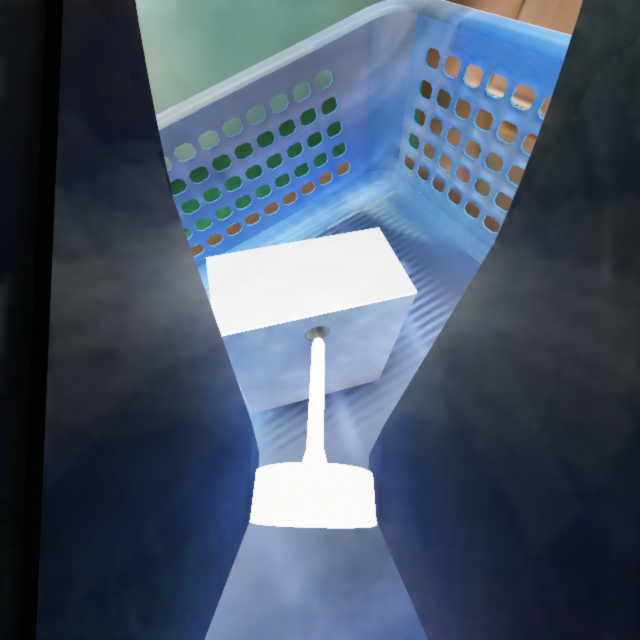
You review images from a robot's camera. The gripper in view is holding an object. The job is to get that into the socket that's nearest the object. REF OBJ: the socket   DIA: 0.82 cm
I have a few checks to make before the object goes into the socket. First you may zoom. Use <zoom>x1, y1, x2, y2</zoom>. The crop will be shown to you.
<zoom>270, 290, 400, 420</zoom>
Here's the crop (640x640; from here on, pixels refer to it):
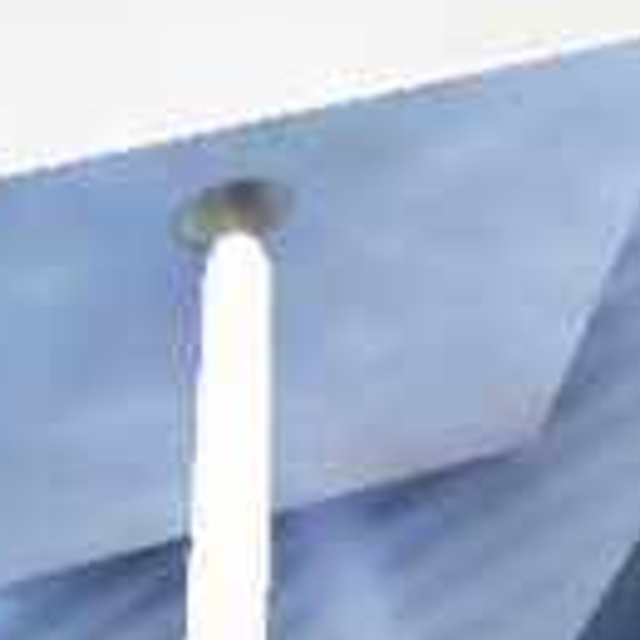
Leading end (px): [238, 246]
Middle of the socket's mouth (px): [233, 214]
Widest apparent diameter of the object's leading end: 57 px
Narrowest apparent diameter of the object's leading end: 30 px
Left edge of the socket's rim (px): [180, 231]
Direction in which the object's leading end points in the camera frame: [0.02, -0.81, 0.58]
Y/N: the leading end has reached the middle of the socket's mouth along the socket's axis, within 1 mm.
Yes
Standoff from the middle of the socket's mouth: 0.7 mm
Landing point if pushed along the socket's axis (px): [235, 238]
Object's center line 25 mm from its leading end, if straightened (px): [342, 560]
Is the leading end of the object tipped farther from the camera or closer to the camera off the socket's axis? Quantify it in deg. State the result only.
Farther, 4 degrees
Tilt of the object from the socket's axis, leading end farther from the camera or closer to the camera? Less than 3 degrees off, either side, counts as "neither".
Farther
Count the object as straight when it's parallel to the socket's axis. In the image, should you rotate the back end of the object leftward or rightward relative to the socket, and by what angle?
Rightward, 17°
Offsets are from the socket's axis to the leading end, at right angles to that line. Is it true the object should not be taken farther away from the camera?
Yes
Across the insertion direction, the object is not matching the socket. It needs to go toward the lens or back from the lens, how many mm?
Toward the lens, 3.5 mm.
